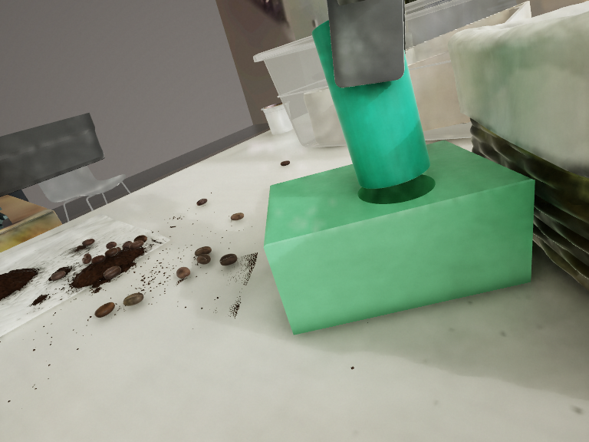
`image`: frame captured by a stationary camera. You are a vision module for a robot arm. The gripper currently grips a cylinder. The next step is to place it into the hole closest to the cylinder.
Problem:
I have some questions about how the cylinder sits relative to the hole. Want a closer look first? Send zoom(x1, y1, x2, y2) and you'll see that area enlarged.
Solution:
zoom(310, 80, 490, 260)
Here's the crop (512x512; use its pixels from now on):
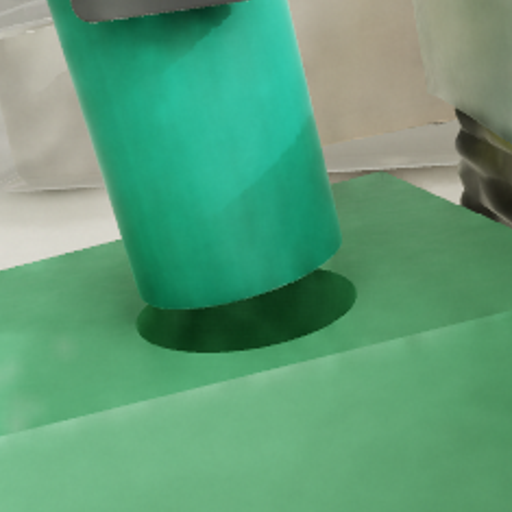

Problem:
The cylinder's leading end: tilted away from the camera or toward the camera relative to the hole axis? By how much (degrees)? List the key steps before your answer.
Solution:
If it were straight, the cylinder would be seen about 70° from end-on
It's seen about 72° from end-on
Its tail end leans 72 - 70 = 2° away from the camera, so its leading end points toward the camera
Answer: Toward, 2°

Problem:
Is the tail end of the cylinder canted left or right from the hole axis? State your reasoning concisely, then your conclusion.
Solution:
Leading end at (237, 267)
30 mm back along its center line: (181, 60)
If it were straight, that would be at (207, 53)
The difference has a component of 27.4 px left
At about 7.92 px/mm, that's 27.4 / 7.92 = 3.5 mm
Its tail end leans asin(3.5 / 30) = 7° that way, so its leading end points right
Answer: Left

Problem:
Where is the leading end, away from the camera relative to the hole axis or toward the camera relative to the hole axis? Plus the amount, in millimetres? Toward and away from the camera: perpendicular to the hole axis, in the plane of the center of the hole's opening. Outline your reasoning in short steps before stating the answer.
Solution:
Leading end at (237, 267), hole at (242, 306)
Gap along the axis ≈ 3.9 mm
Pushed straight in, it lands at (241, 292)
Its miss has a component of 13.2 px away from the camera
Scale that way ≈ 2.59 px/mm
Offset = 13.2 / 2.59 = 5.1 mm
Answer: Away, 5.1 mm
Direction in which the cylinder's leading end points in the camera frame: [0.35, 0.87, 0.34]
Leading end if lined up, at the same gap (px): (238, 280)
